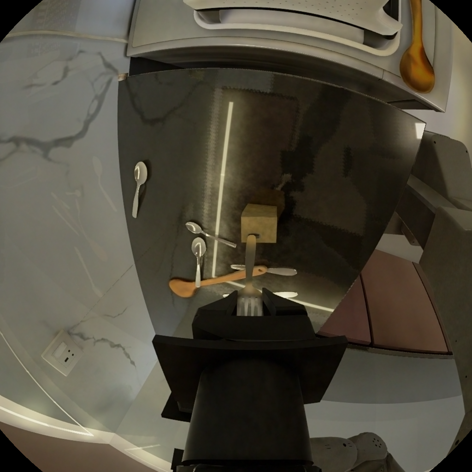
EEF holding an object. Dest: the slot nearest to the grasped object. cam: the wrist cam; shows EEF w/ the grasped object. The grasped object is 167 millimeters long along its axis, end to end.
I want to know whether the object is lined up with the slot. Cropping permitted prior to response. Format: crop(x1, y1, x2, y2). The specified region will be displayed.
crop(190, 180, 290, 280)
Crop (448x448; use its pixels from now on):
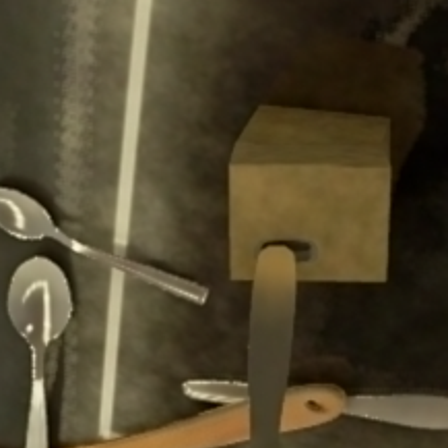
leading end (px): (276, 247)
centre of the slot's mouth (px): (286, 251)
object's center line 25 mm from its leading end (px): (275, 287)
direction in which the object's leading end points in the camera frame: [0.08, -0.50, 0.86]
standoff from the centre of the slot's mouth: 0.005 m
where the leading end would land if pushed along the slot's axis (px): (277, 242)
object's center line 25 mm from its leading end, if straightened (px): (275, 271)
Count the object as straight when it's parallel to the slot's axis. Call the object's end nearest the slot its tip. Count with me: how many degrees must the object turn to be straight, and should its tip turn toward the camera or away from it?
12.6 degrees, away from the camera.
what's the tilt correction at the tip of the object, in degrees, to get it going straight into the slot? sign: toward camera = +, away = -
-12.6°
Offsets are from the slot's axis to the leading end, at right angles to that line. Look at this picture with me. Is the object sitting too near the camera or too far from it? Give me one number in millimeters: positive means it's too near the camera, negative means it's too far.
+3 mm
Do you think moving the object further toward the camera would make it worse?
Yes
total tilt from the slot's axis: 12.6°
